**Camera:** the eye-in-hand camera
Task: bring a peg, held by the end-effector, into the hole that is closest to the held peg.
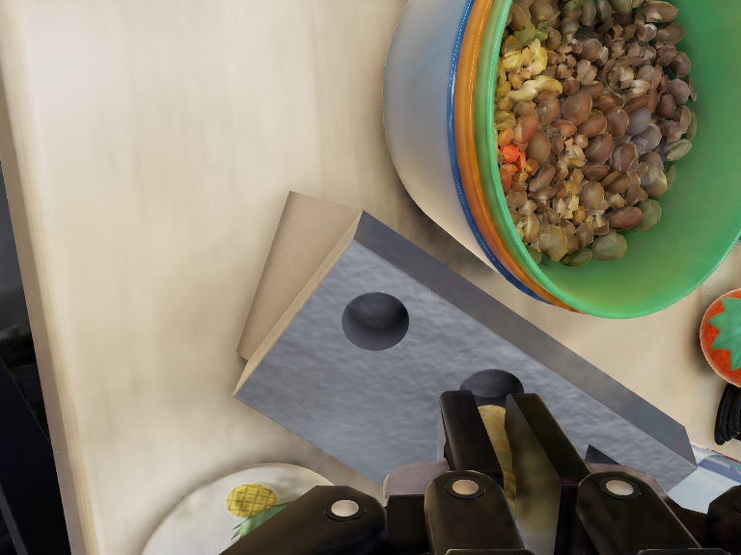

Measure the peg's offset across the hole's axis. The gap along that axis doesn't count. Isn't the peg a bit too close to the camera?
Yes
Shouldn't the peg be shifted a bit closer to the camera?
No
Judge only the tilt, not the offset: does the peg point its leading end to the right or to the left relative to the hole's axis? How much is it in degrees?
left, 3 degrees
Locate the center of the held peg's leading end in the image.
(485, 426)
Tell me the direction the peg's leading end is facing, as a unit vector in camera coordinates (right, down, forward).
[0.07, -0.47, 0.88]
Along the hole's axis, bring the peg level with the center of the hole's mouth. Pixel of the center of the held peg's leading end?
(486, 368)
